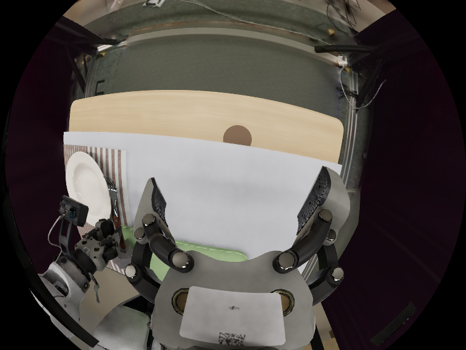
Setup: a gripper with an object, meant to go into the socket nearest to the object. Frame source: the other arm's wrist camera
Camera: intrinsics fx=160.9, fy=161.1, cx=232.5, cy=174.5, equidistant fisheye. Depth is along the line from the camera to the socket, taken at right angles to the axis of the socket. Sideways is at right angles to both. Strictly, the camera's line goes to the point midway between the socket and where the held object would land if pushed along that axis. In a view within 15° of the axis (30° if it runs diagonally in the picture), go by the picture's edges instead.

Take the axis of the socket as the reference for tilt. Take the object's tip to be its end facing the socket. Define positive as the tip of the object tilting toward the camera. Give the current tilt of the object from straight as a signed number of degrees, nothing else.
8

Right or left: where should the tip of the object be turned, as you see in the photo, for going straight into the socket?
left
